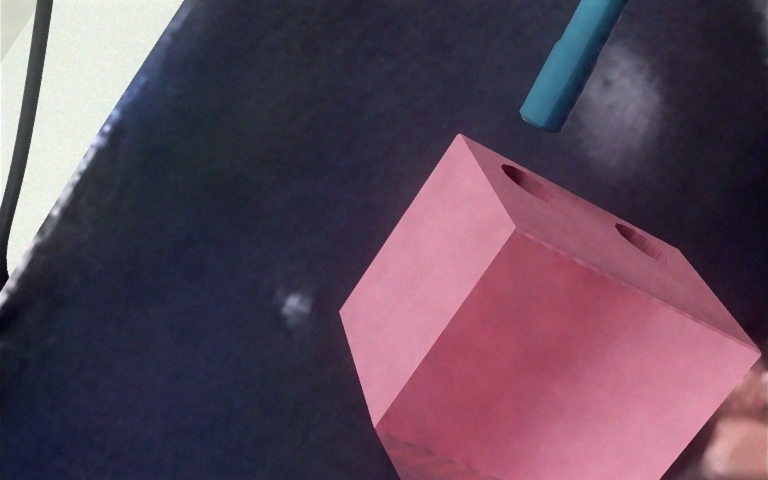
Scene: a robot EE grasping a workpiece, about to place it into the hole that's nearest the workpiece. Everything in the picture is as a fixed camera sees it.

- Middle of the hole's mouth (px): (528, 183)
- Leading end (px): (537, 126)
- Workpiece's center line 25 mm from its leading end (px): (588, 31)
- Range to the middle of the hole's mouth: 29.8 cm
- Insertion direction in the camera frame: [-0.53, 0.79, 0.32]
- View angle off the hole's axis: 77°
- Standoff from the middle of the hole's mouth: 10.8 mm
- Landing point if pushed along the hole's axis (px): (512, 163)
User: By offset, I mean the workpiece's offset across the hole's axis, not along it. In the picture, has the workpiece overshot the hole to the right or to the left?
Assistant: It has overshot to the left.
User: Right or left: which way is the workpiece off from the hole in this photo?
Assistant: It's off to the left.
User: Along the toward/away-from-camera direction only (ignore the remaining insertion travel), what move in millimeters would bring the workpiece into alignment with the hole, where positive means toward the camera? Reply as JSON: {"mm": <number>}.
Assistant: {"mm": 7.6}
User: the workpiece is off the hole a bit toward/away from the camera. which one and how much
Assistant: away, 7.6 mm
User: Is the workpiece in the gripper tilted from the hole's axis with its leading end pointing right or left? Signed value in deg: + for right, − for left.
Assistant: 7
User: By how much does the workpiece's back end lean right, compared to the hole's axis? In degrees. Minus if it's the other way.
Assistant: -7
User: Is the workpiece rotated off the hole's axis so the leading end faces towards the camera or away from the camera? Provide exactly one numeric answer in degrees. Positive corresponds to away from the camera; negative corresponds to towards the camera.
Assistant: -7
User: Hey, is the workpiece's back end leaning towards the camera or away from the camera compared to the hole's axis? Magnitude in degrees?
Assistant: Away, 7°
